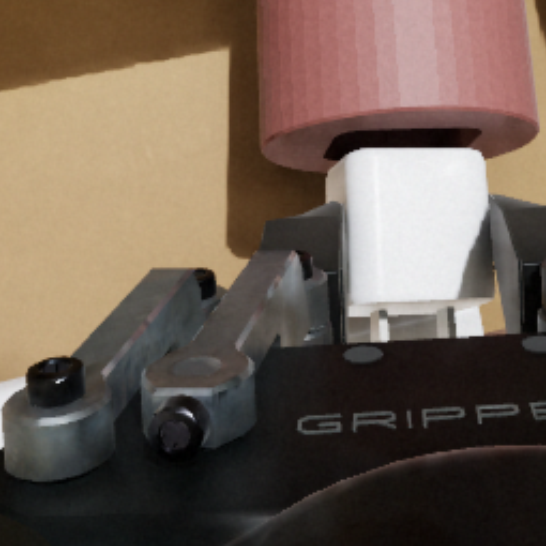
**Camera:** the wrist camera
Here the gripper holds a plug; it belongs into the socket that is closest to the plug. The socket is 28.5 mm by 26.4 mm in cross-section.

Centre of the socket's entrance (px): (400, 145)
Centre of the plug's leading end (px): (403, 158)
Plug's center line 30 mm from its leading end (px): (412, 323)
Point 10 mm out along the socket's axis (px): (404, 196)
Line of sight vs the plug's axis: 79°
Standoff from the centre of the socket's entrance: 4 mm
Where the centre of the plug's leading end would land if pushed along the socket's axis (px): (401, 139)
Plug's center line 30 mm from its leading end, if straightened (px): (415, 323)

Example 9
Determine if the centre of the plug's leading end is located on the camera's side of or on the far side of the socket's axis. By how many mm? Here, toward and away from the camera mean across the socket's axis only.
Camera's side, 5 mm

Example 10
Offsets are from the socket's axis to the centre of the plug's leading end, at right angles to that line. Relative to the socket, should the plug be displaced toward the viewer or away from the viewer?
Away from the viewer

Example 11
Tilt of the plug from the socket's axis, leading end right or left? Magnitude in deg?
Right, 1°

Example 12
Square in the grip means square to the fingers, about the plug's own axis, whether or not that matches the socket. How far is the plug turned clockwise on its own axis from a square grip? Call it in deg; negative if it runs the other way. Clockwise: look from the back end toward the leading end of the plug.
15

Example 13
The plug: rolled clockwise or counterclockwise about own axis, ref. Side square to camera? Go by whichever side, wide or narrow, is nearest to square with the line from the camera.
Clockwise
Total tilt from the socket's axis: 1°
